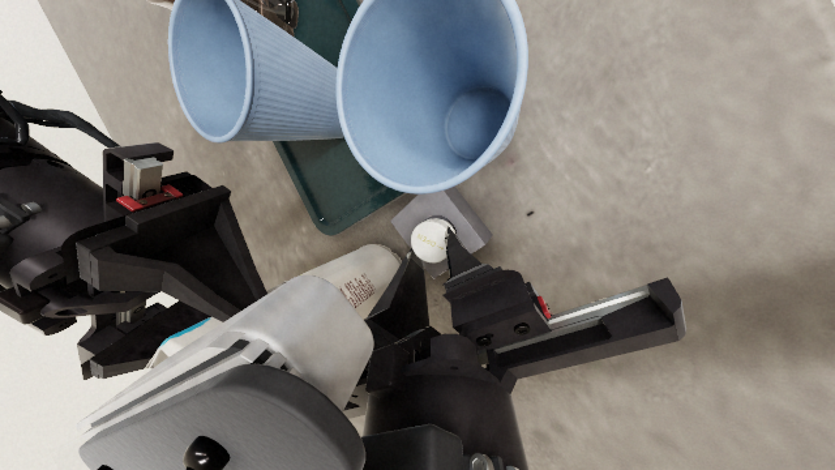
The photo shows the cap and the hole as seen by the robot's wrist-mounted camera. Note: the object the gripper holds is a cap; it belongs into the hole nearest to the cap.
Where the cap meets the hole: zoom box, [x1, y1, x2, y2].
[370, 170, 510, 310]
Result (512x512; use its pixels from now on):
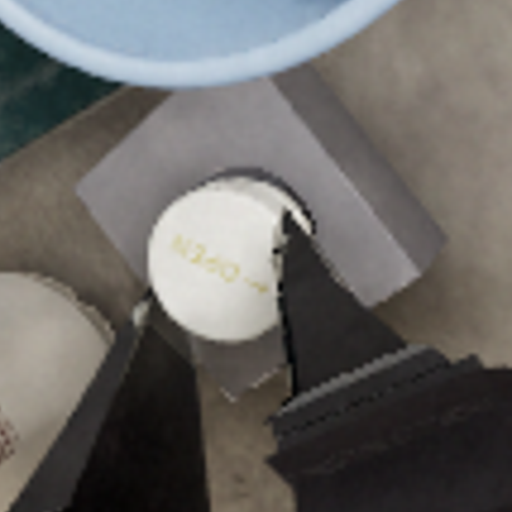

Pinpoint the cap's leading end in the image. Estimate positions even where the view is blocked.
(242,251)

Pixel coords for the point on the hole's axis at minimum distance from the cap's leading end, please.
(227,251)

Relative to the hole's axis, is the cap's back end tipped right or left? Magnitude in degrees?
Right, 5.6 deg

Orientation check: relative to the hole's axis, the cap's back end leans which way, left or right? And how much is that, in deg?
Right, 5.6 deg

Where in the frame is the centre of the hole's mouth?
(245,239)

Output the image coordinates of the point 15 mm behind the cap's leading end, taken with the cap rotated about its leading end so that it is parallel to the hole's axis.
(211,271)

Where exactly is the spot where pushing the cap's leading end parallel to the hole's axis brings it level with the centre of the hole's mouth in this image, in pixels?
(260,239)
